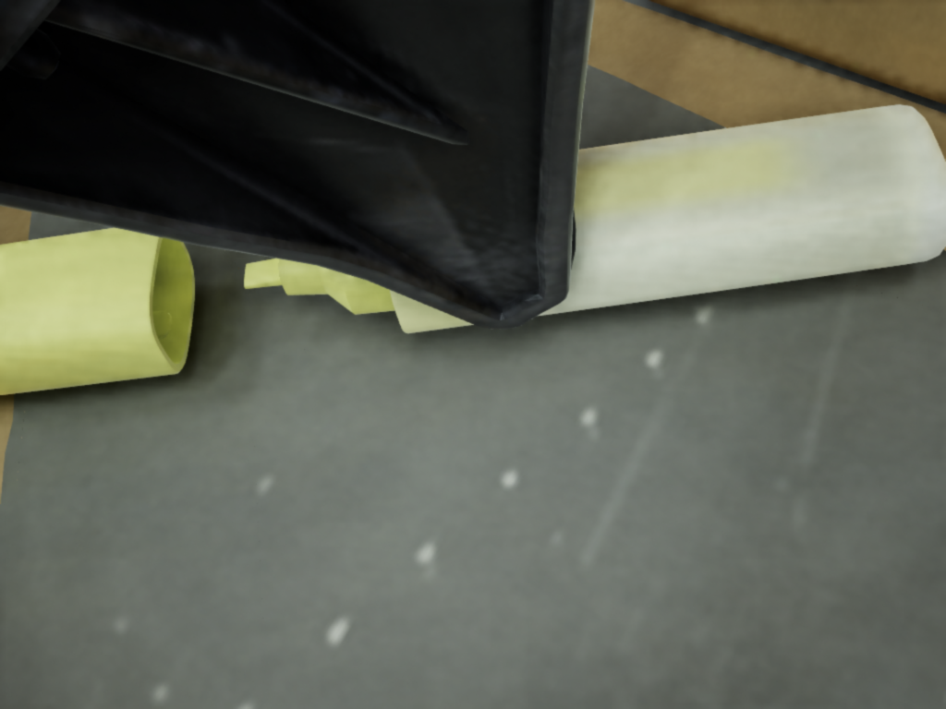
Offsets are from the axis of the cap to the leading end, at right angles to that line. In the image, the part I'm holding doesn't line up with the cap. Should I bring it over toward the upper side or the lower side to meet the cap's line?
lower

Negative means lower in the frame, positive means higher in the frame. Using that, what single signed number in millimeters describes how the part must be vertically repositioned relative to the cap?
-1 mm

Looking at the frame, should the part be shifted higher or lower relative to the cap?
Lower

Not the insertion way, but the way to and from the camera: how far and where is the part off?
1 mm too close to the camera

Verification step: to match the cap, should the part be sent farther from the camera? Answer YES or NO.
YES

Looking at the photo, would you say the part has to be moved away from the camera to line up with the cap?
Yes
